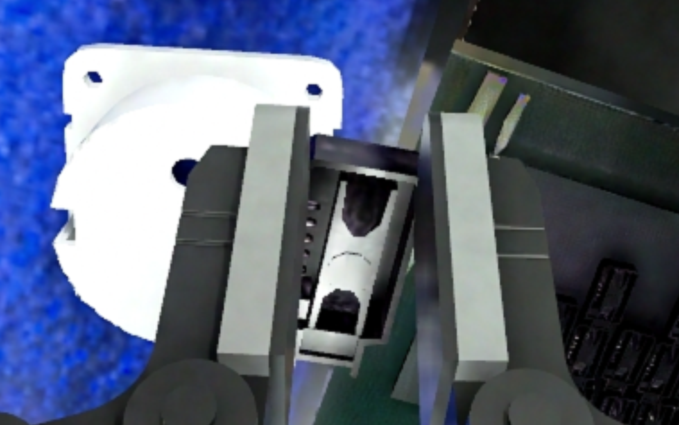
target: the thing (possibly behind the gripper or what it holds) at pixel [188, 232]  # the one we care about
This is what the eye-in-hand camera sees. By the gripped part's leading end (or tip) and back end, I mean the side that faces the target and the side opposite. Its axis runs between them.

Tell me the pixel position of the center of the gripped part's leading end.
(344, 241)
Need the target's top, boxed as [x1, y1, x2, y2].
[51, 104, 322, 349]
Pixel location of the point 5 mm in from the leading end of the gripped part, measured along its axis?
(343, 260)
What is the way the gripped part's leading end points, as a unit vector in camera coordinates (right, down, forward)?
[-0.04, -0.45, 0.89]
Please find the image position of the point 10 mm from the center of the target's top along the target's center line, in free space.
(177, 264)
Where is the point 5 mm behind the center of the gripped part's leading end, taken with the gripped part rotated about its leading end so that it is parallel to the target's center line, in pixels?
(343, 257)
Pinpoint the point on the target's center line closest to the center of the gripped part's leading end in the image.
(180, 256)
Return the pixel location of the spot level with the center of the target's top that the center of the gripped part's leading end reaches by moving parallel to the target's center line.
(345, 218)
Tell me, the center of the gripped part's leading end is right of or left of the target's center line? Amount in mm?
22.8 mm right
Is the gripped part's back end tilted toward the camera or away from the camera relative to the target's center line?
away
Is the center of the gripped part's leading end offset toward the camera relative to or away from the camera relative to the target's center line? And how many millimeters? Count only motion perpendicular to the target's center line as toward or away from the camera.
7.0 mm toward
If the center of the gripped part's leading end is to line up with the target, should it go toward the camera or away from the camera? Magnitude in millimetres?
7.0 mm away
